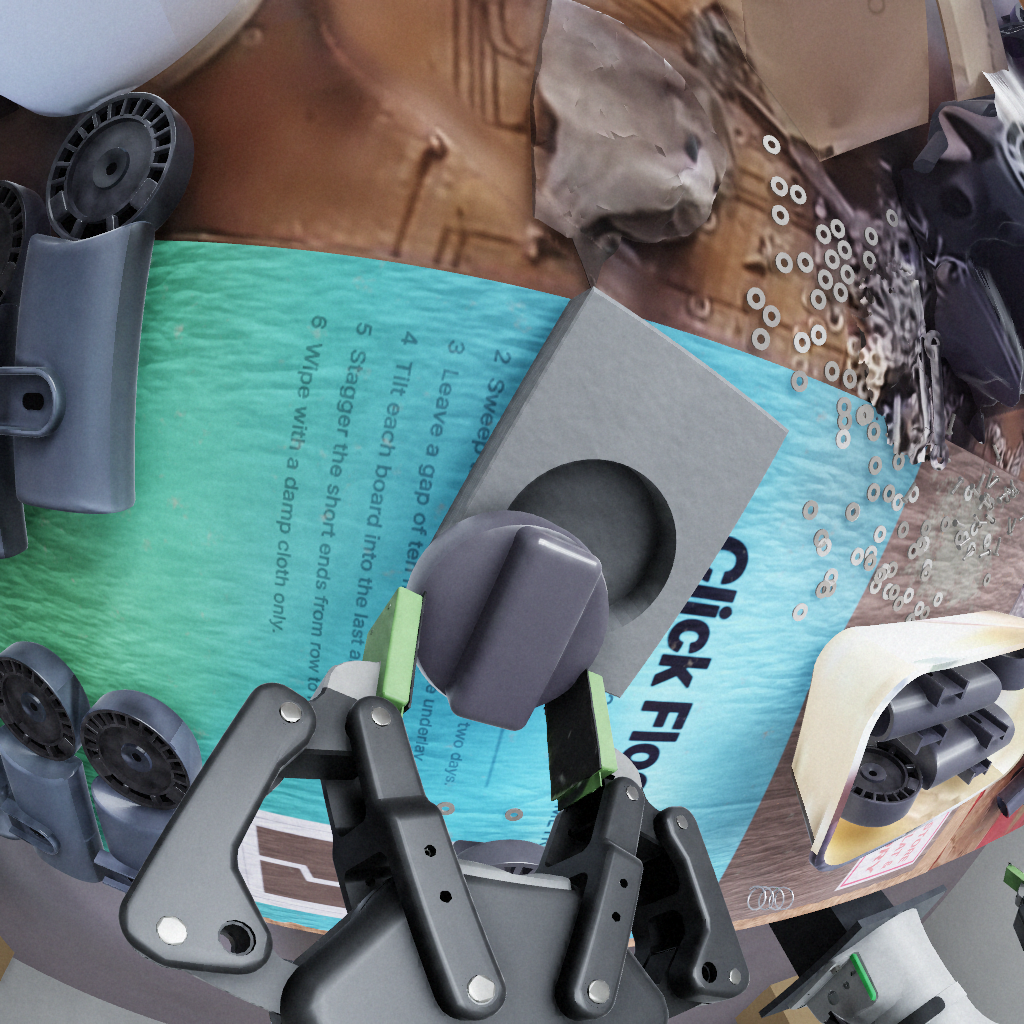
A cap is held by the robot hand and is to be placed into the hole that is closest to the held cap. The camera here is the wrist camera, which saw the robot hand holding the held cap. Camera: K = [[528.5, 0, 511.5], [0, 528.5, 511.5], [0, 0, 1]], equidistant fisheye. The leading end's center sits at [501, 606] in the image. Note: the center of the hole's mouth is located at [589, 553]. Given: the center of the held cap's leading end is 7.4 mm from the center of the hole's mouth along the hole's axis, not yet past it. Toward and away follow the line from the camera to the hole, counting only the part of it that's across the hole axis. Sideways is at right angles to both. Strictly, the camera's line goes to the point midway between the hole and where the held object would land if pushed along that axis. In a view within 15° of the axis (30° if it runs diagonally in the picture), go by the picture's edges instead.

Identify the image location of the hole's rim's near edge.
[551, 469]
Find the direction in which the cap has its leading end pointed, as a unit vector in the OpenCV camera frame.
[-0.26, -0.16, 0.95]
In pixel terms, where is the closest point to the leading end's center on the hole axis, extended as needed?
[595, 561]
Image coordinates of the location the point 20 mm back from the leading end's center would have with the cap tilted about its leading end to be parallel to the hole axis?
[509, 636]
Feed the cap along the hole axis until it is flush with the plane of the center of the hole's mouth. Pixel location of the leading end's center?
[499, 597]
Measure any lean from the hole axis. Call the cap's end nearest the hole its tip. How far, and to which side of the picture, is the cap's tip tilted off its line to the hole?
9.7° to the left
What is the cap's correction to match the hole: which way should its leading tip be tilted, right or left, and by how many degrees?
Right, 9.7 degrees
